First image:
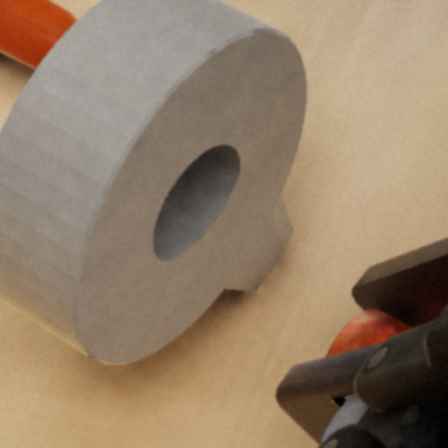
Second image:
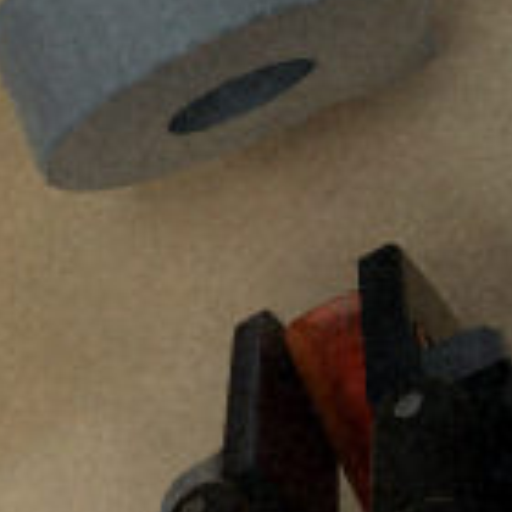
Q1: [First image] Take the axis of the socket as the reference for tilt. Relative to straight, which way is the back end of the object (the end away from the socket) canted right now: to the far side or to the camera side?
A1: Camera side

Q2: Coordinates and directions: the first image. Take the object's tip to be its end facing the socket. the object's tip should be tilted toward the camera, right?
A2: yes

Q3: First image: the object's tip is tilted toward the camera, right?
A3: no

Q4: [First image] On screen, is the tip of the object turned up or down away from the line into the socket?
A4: down

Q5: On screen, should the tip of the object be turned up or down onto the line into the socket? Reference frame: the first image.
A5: up

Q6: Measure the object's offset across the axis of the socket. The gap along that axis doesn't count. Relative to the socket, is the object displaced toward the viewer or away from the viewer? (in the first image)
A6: Away from the viewer

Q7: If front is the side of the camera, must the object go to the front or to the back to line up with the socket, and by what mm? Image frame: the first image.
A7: To the front, 10 mm.

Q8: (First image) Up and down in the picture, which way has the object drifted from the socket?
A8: Down
